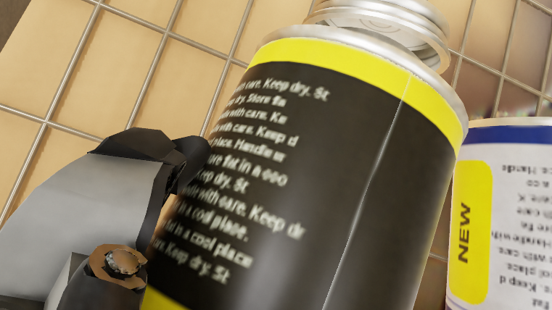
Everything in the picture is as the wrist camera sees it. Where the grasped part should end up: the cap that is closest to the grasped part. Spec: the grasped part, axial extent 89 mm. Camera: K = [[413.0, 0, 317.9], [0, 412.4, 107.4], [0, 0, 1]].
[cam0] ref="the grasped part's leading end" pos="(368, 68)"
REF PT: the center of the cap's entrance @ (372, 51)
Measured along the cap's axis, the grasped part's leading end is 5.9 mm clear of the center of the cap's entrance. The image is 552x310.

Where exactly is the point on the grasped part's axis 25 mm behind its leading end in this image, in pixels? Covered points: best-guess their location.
(340, 135)

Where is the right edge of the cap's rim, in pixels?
(439, 68)

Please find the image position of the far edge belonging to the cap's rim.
(366, 72)

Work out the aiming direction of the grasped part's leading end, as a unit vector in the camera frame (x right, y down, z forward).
[0.39, -0.84, 0.39]

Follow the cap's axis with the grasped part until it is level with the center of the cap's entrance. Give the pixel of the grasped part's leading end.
(373, 51)

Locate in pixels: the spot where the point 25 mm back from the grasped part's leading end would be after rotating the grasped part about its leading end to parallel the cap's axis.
(348, 142)

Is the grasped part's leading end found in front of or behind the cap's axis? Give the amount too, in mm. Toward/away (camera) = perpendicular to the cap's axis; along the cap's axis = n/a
0 mm

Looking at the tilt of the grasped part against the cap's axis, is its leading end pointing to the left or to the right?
right

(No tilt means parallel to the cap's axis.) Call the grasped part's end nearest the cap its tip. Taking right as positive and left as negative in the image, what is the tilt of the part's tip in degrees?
7°

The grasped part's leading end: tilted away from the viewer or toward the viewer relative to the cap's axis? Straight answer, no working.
away

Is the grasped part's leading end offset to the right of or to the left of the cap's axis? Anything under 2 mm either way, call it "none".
none
